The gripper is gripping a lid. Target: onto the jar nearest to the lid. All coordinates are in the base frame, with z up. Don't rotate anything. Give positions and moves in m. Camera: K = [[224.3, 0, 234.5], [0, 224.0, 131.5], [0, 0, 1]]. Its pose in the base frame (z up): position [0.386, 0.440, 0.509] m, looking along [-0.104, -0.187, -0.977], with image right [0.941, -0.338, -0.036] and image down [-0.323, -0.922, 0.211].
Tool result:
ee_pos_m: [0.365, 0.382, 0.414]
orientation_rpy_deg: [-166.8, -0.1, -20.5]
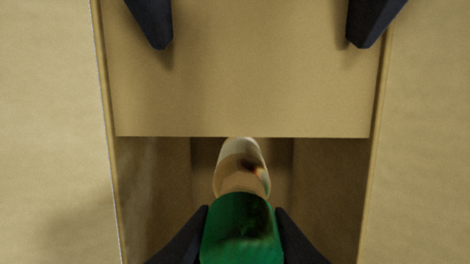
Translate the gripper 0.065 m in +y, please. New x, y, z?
[0.365, 0.447, 0.414]
